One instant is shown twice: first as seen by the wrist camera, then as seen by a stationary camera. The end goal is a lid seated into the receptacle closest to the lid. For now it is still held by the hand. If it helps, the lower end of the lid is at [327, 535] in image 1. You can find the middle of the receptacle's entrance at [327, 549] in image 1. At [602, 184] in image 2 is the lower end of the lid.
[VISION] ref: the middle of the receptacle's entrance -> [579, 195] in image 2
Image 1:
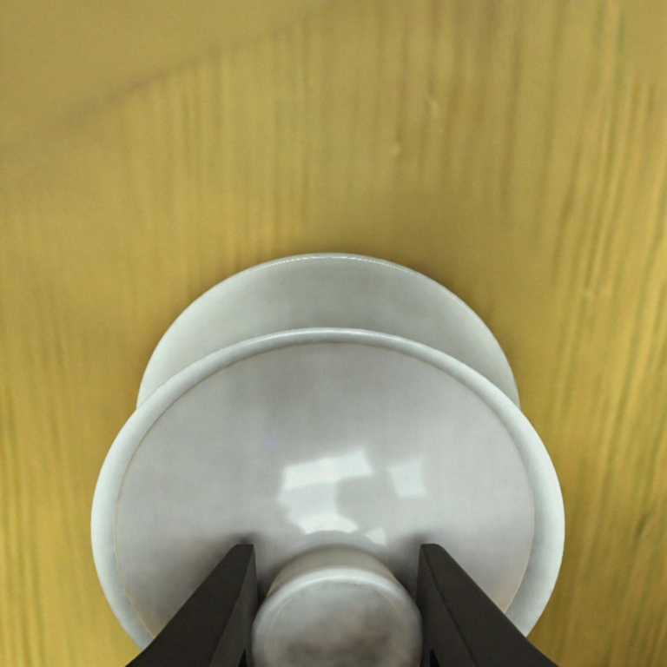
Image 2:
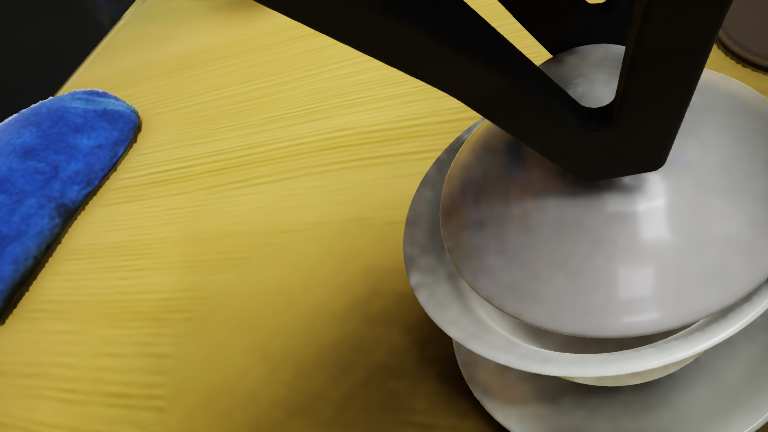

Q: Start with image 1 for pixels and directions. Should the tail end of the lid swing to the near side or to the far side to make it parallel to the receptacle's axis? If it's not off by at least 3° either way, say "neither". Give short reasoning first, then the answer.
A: If it were straight, the lid would be seen about 35° from end-on
It's seen about 33° from end-on
Its tail end leans 35 - 33 = 2° to the near side, so its leading end points to the far side
Answer: neither

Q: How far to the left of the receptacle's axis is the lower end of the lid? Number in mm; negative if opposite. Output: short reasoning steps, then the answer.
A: Leading end at [327, 535], receptacle at [327, 549]
Gap along the axis ≈ 3.1 mm
Pushed straight in, it lands at [327, 525]
Its miss has a component of 0.2 px right
Scale that way ≈ 5.42 px/mm
Offset = 0.2 / 5.42 = 0.0 mm
Answer: 0.0

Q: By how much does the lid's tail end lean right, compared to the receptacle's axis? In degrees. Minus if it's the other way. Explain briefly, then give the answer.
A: Leading end at [327, 535]
20 mm back along its center line: [334, 608]
If it were straight, that would be at [327, 612]
The difference has a component of 7.1 px right
At about 6.48 px/mm, that's 7.1 / 6.48 = 1.1 mm
Its tail end leans asin(1.1 / 20) = 3° that way, so its leading end points left
Answer: +3

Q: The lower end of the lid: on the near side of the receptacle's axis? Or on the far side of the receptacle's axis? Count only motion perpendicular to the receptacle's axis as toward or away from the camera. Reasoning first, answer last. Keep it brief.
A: Image 1: leading end at [327, 535], receptacle at [327, 549]
Image 2: leading end at [602, 184], receptacle at [579, 195]
Let g be the gap along the axis, d the offset away from image 1's camera, and s the offset to the right in image 1
s ≈ 0.0 mm
In image 1 it looks -2.5 mm out along the axis: 0.59 g + 0.81 d = -2.5
In image 2 it looks 5.2 mm across the axis (right is positive): -0.97 d - 0.22 s = 5.2
Solving: g = 3.1 mm, d = -5.4 mm
Answer: near side
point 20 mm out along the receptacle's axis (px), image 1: [327, 626]
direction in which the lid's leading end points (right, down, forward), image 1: [-0.06, -0.31, 0.95]
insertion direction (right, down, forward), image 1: [-0.01, -0.34, 0.94]
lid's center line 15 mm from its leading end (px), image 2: [593, 138]
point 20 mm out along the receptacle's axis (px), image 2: [561, 132]
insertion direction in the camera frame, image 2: [0.41, 0.62, 0.66]
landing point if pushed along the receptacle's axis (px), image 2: [604, 193]

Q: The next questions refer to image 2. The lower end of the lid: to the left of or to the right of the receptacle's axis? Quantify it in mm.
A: 5.3 mm right

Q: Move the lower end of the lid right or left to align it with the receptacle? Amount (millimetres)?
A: 5.3 mm left
